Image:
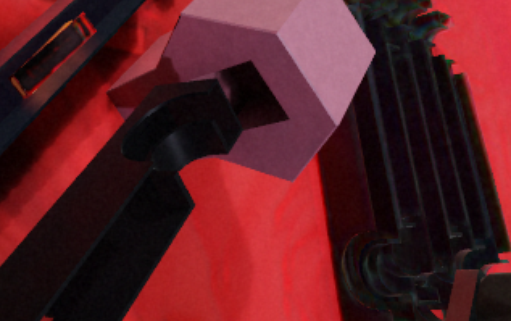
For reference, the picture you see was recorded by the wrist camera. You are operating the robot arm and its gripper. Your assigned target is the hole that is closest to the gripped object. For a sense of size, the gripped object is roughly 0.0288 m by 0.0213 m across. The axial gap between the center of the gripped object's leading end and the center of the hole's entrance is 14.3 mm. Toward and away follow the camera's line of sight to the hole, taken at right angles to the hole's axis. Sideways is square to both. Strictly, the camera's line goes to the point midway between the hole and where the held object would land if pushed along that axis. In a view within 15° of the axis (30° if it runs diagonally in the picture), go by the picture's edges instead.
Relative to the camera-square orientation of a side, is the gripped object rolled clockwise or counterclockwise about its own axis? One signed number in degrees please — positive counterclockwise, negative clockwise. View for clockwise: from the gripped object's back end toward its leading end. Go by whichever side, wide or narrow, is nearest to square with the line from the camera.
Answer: -34
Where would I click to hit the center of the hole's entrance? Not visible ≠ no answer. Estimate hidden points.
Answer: (236, 99)
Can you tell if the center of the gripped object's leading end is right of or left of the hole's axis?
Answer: left
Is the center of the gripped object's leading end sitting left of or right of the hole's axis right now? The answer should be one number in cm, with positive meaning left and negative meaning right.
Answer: 0.93
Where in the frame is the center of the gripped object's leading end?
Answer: (198, 106)
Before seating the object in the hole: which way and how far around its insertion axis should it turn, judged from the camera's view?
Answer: counterclockwise 9°
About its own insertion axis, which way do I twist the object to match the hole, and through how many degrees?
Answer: Counterclockwise, through 9 degrees.
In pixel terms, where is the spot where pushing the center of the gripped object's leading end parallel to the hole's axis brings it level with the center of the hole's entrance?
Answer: (216, 83)
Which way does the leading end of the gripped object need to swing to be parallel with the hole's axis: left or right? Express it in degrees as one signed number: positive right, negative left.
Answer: 1
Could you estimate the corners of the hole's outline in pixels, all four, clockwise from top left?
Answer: (187, 80), (251, 60), (290, 119), (223, 135)
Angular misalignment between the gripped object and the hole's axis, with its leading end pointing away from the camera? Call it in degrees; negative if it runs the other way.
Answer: 0
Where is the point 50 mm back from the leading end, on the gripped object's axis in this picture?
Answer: (119, 212)
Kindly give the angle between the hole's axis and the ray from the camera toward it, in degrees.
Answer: 48 deg
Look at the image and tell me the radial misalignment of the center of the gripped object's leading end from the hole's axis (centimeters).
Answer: 0.93 cm
